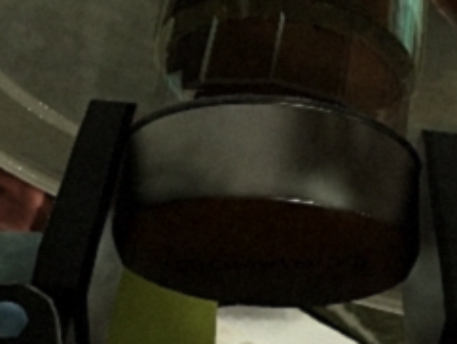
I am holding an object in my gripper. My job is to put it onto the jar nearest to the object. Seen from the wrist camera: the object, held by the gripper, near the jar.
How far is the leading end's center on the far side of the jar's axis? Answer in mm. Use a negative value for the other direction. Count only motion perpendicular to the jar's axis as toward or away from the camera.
3.3
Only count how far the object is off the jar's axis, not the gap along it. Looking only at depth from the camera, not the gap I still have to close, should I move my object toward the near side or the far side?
Toward the near side.
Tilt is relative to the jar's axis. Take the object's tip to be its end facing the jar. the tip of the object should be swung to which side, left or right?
right
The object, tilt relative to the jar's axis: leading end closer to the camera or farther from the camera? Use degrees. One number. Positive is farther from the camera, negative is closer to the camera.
1
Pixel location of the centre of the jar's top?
[272, 148]
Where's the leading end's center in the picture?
[268, 170]
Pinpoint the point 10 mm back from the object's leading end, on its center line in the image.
[263, 233]
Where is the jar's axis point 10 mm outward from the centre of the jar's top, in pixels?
[261, 211]
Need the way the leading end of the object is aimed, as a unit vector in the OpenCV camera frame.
[0.08, -0.77, 0.63]
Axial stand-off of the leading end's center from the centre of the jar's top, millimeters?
2.0 mm
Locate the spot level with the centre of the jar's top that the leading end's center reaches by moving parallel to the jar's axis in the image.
[270, 158]
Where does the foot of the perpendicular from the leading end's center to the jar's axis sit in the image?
[270, 160]
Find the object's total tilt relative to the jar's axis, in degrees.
5°
